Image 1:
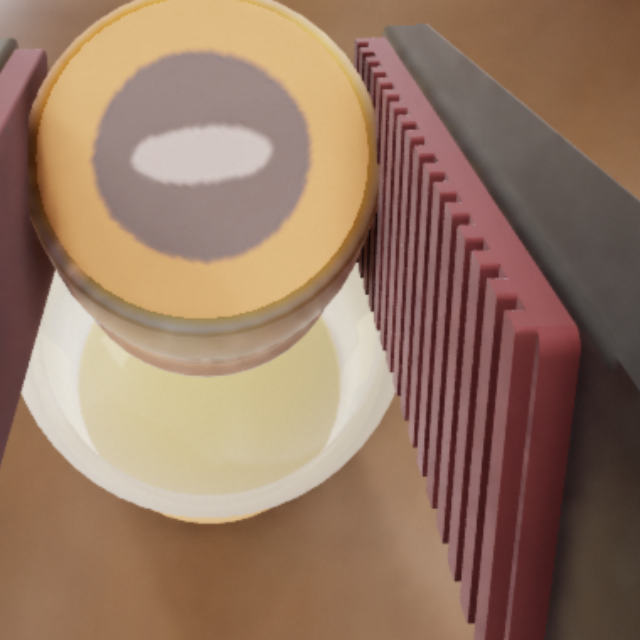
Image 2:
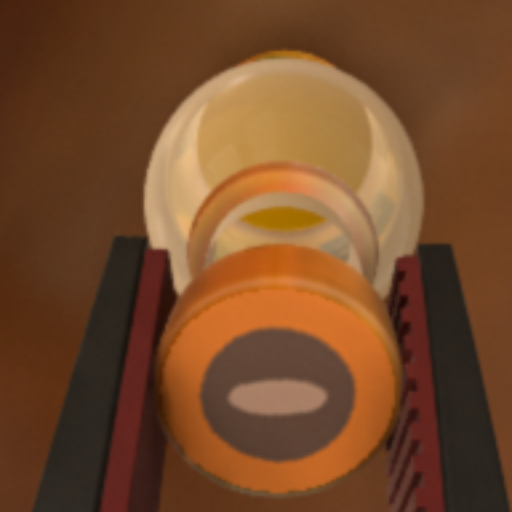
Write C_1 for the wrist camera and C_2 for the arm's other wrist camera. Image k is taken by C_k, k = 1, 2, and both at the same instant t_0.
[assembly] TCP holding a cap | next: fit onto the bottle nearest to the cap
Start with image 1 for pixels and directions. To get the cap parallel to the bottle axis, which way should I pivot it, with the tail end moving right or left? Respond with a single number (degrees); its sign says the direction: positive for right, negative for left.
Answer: 1

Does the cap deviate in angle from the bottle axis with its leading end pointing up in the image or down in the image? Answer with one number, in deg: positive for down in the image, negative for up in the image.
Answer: -1

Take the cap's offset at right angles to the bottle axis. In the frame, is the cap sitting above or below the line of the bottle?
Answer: Below
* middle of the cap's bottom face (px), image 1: (204, 197)
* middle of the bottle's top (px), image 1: (206, 229)
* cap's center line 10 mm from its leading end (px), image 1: (202, 167)
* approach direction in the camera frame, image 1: [0.02, 0.15, 0.99]
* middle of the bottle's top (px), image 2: (282, 264)
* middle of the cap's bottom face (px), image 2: (279, 353)
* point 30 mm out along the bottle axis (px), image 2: (281, 328)
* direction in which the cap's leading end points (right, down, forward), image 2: [0.05, -0.05, 1.00]
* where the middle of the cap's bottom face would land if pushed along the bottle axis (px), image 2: (281, 287)
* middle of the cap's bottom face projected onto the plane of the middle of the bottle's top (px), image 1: (205, 263)

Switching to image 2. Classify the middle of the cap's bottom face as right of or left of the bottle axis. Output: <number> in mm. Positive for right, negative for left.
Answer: -0.2

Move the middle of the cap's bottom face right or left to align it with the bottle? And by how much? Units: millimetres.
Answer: right, 0.2 mm
